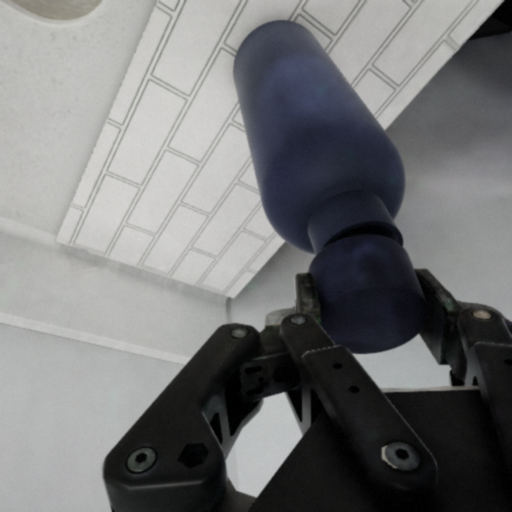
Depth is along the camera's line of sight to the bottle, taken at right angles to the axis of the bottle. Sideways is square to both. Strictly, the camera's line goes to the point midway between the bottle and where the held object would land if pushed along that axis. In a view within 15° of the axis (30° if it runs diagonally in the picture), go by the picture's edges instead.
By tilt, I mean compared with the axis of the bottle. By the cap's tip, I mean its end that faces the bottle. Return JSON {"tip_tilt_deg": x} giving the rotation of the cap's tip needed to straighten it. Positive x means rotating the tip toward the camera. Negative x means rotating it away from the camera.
{"tip_tilt_deg": 4}
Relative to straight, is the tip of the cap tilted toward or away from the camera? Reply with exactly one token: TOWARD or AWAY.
AWAY
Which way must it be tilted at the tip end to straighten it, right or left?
left
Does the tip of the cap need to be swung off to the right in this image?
No.
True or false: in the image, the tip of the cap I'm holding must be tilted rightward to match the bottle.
False
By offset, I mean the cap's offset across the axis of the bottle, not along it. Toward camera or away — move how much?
3 mm toward the camera.
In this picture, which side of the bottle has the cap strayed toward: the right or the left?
It has strayed toward the left.
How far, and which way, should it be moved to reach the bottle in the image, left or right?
4 mm right
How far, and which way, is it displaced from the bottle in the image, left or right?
4 mm left
